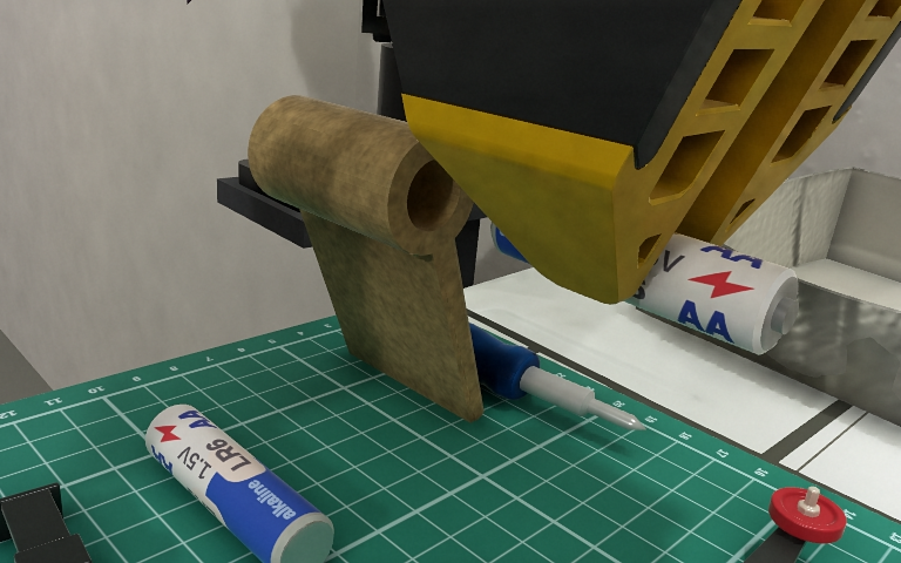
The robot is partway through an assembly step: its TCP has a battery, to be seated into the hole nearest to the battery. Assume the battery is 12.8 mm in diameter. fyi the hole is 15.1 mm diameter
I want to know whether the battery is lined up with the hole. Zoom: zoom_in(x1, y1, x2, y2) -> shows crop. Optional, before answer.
zoom_in(250, 0, 730, 480)
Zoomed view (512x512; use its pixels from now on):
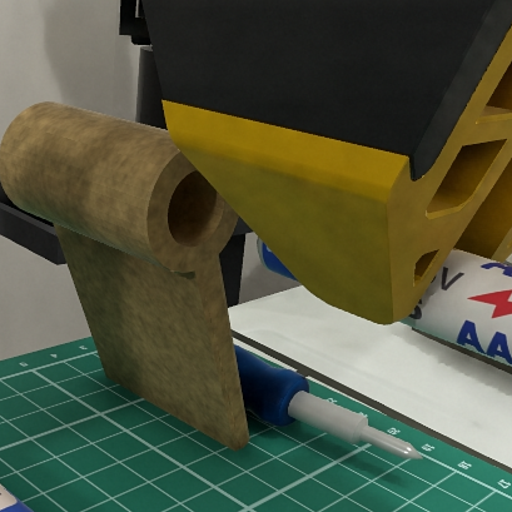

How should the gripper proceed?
Shift the battery 4 mm further from the camera. Then slide it straight in.

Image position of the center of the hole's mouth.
x=196, y=208

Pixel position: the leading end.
x=279, y=233

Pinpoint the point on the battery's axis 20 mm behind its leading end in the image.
x=378, y=268

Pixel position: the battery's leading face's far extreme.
x=300, y=240

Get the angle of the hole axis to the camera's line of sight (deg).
47

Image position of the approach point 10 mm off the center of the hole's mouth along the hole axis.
x=235, y=221

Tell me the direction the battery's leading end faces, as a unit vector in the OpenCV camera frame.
[-0.71, -0.32, 0.63]

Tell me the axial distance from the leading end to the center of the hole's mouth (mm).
23

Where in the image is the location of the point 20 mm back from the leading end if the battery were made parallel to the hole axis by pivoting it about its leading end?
x=379, y=266

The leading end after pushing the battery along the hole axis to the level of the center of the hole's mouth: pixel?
x=183, y=201
